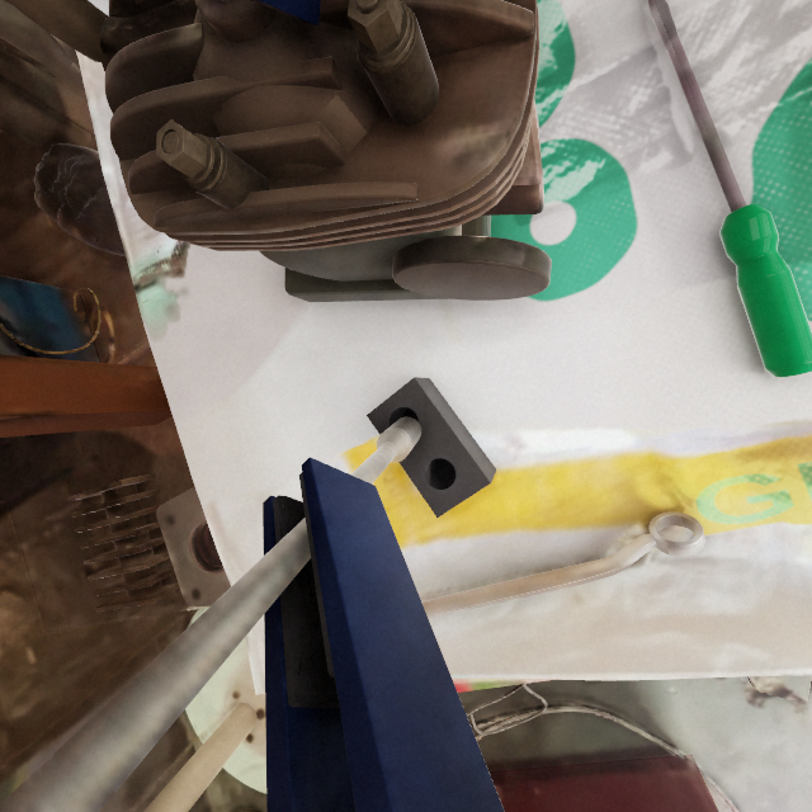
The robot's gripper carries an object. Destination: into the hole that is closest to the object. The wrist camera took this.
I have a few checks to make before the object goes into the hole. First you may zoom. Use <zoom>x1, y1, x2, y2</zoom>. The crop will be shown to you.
<zoom>330, 360, 460, 490</zoom>
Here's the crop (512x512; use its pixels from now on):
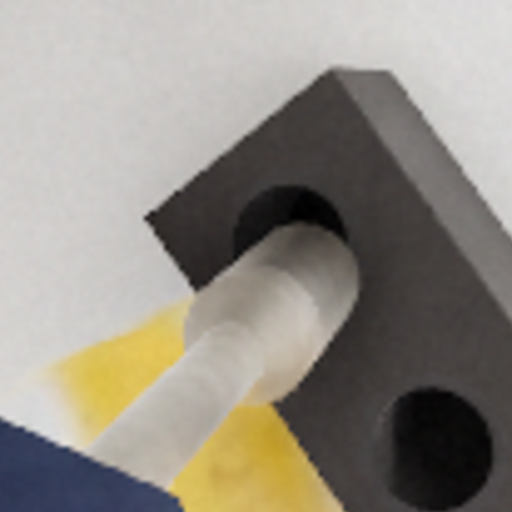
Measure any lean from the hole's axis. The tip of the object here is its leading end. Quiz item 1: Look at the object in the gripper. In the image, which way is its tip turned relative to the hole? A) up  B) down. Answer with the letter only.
A
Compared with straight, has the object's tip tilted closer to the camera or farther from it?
Farther from the camera.
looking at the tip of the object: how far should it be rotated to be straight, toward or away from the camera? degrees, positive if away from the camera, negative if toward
-3°
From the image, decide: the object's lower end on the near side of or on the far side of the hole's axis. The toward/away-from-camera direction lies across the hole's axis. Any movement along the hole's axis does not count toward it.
near side
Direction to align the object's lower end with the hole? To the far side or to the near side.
far side
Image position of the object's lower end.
(304, 278)
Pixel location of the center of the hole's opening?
(289, 245)
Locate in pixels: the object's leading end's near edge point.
(356, 261)
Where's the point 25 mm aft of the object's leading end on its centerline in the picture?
(265, 320)
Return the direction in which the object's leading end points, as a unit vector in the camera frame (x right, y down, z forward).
[0.21, -0.16, 0.96]
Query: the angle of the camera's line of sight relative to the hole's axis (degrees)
19°
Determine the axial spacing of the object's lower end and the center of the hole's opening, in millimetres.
3 mm
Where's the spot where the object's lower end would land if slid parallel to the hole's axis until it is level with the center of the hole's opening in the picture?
(310, 276)
